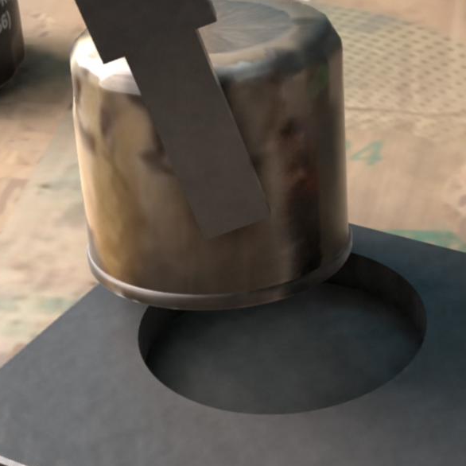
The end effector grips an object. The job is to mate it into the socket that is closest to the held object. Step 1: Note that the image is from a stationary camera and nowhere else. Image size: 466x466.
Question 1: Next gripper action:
Tilt the object's rear end 7° towards the camera, pivoting on its lower end. Move the object 14 mm right and 17 mm towards the camera. Then guide it straight in.
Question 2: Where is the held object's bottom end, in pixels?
(220, 254)
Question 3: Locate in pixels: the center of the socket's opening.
(281, 324)
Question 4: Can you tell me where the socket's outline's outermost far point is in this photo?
(272, 246)
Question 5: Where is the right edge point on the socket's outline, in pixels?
(425, 310)
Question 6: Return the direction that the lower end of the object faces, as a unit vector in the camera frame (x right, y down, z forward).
[0.07, 0.87, 0.48]
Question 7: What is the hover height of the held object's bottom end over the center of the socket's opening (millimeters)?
11 mm
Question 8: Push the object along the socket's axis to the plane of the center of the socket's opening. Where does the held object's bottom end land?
(223, 290)
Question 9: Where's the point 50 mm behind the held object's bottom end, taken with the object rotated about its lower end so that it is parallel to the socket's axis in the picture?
(201, 77)
